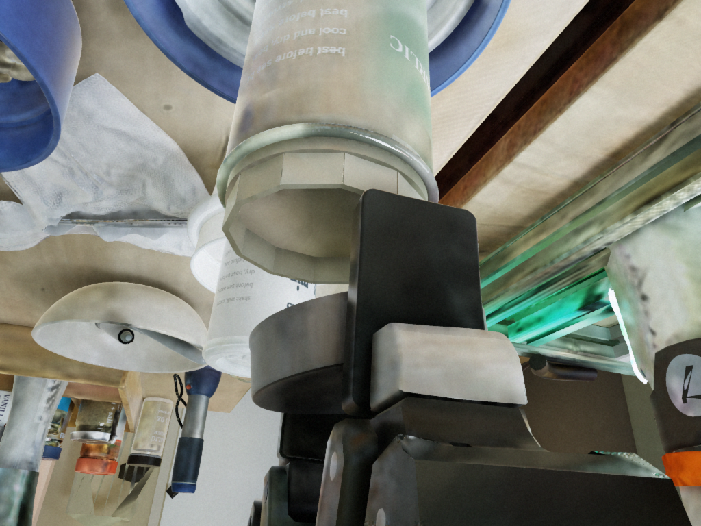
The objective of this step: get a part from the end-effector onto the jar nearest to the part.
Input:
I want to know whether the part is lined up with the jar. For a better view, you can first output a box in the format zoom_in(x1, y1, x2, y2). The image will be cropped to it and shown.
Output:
zoom_in(140, 30, 570, 460)
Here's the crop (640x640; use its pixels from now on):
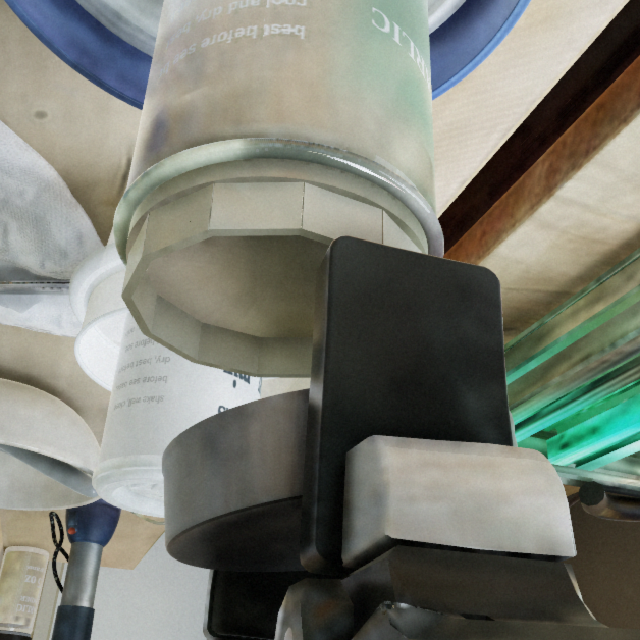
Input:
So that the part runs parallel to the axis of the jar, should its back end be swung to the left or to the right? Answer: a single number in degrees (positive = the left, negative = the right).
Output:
9
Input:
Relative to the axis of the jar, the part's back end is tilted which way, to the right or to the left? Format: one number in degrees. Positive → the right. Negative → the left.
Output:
9
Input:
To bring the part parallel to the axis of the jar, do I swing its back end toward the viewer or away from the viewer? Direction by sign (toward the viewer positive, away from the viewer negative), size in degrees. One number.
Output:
1
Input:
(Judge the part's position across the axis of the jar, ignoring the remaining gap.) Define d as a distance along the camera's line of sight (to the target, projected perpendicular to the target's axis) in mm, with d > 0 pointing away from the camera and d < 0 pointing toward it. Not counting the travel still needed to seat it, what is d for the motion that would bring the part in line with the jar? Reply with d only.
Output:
-7
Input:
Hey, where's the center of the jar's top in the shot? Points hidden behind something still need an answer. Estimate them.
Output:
(274, 316)
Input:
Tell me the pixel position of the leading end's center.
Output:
(337, 450)
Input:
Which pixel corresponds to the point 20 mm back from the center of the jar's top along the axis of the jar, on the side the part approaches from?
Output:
(265, 445)
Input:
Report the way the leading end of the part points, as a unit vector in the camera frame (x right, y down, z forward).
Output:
[-0.11, -0.89, 0.43]
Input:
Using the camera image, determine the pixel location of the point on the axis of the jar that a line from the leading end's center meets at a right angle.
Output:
(266, 428)
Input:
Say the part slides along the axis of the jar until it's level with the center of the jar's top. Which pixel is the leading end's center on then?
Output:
(340, 342)
